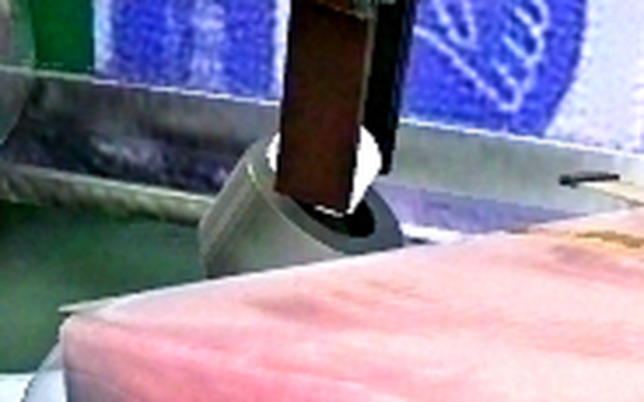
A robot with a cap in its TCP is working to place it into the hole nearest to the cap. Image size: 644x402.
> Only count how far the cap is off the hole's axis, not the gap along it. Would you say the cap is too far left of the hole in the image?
Yes
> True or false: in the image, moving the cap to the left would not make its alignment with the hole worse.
False
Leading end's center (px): x=311, y=178
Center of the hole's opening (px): x=328, y=199
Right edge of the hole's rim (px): x=374, y=232
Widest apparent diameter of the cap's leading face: 105 px
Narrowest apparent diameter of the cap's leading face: 43 px
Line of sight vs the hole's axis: 61°
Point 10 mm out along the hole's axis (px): x=345, y=174
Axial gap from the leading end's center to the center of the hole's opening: 2.0 mm
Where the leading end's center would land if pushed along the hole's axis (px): x=308, y=183
